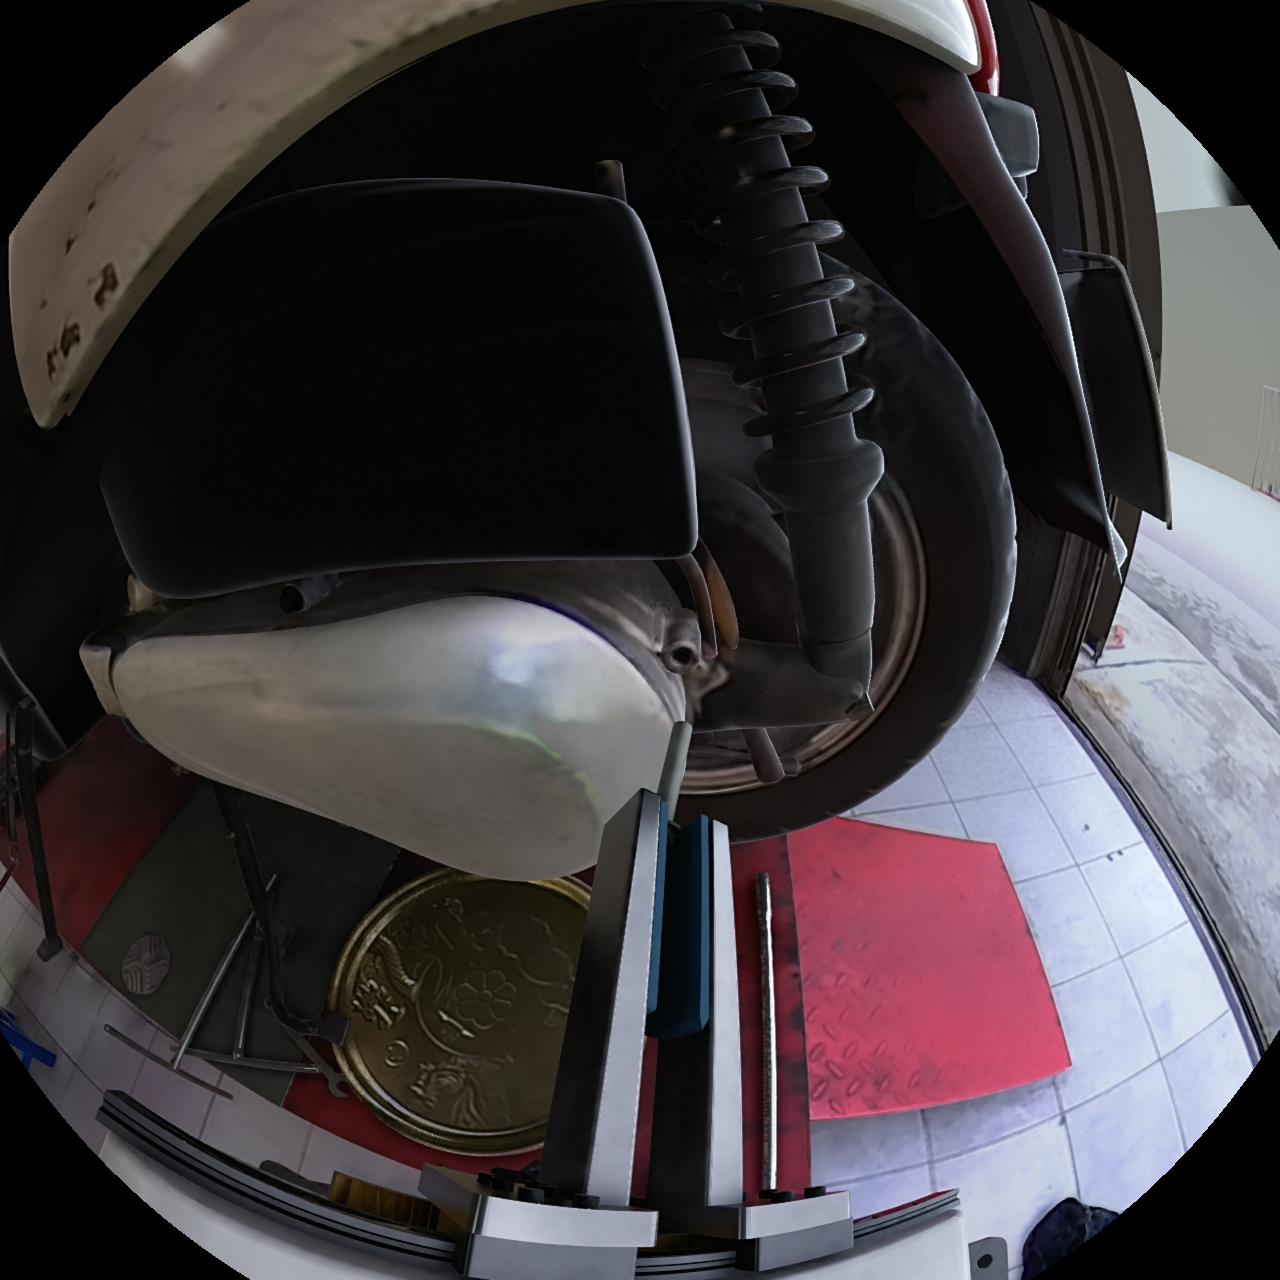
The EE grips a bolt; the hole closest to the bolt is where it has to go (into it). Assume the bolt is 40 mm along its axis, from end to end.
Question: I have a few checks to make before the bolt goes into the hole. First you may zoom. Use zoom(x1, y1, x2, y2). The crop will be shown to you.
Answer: zoom(590, 580, 810, 800)
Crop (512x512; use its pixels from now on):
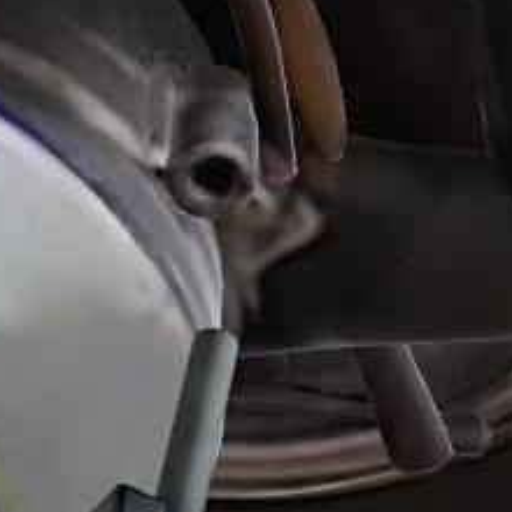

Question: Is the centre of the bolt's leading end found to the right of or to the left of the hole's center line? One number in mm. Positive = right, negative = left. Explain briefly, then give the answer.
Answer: Leading end at (216, 339), hole at (210, 182)
Gap along the axis ≈ 40.8 mm
Pushed straight in, it lands at (225, 170)
Its miss has a component of 14.1 px right
Scale that way ≈ 6.34 px/mm
Offset = 14.1 / 6.34 = 2.2 mm
Answer: +2.2

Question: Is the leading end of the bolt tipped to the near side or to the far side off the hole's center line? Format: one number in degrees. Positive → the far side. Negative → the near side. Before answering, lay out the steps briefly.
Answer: If it were straight, the bolt would be seen about 41° from end-on
It's seen about 55° from end-on
Its rear end leans 55 - 41 = 14° to the far side, so its leading end points to the near side
Answer: -14

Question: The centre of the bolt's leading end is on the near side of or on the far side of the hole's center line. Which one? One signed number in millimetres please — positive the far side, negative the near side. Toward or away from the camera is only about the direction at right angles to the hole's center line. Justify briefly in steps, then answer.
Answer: Leading end at (216, 339), hole at (210, 182)
Gap along the axis ≈ 40.8 mm
Pushed straight in, it lands at (225, 170)
Its miss has a component of 12.7 px to the near side
Scale that way ≈ 5.34 px/mm
Offset = 12.7 / 5.34 = 2.4 mm
Answer: -2.4

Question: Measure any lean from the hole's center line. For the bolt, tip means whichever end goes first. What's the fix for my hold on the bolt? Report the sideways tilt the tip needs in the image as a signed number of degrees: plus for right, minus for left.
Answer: -7°

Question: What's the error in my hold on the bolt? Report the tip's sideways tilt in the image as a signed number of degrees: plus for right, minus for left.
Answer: 7°

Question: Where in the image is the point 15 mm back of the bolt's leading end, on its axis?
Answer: (194, 436)

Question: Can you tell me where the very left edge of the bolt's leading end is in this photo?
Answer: (193, 335)

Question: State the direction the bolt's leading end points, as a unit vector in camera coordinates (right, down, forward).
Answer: [0.22, -0.69, 0.69]
